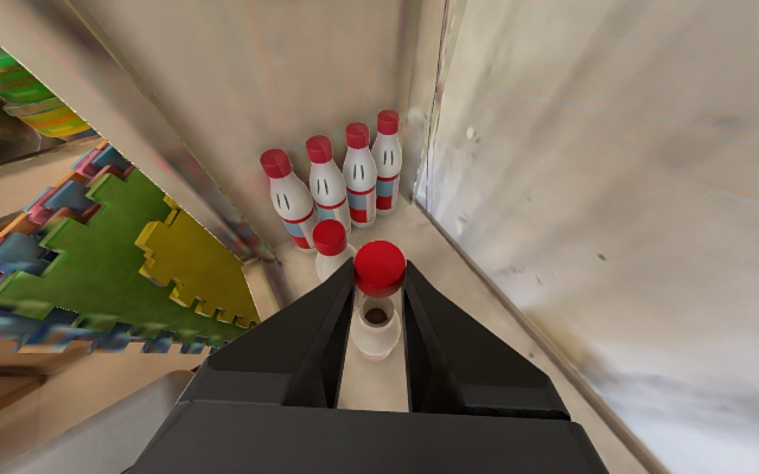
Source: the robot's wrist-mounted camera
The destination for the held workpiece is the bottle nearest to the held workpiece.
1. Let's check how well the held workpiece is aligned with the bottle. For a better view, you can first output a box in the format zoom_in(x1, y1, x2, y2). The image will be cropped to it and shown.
zoom_in(320, 220, 440, 340)
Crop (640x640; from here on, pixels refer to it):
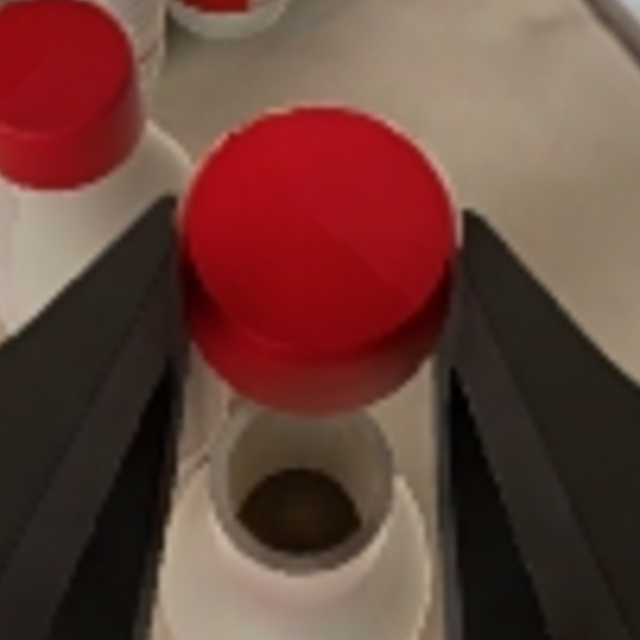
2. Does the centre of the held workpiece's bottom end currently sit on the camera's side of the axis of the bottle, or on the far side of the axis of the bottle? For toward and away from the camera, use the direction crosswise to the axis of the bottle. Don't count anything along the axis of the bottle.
Far side
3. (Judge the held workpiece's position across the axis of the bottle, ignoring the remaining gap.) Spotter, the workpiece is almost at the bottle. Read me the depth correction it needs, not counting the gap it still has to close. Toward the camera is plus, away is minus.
+9 mm
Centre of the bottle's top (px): x=301, y=475
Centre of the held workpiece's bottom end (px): x=315, y=285
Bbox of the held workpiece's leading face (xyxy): [182, 166, 448, 417]
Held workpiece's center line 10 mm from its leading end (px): x=318, y=242
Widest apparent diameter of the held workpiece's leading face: 267 px
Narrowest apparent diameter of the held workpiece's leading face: 250 px
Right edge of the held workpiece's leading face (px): x=449, y=293
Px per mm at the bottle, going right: 8.9
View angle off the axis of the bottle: 14°
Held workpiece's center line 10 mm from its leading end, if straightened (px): x=318, y=240
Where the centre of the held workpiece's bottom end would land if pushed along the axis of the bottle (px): x=308, y=394
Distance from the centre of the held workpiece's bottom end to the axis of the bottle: 9 mm
